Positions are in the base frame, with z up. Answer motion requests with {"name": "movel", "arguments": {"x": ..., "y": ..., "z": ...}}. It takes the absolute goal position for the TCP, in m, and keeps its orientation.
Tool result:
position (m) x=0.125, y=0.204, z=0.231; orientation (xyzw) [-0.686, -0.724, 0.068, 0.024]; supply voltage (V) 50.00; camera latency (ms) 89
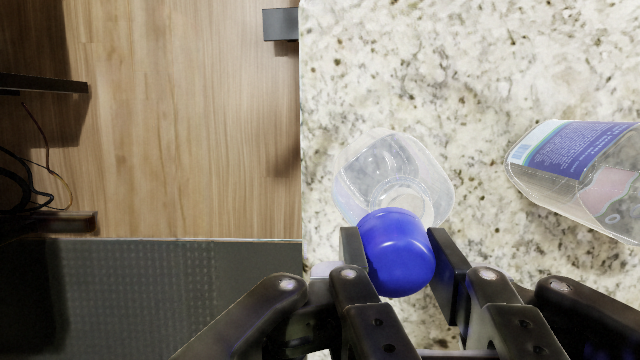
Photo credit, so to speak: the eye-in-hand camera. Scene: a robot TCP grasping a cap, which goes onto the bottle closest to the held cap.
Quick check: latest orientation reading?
[-0.686, -0.724, 0.068, 0.024]
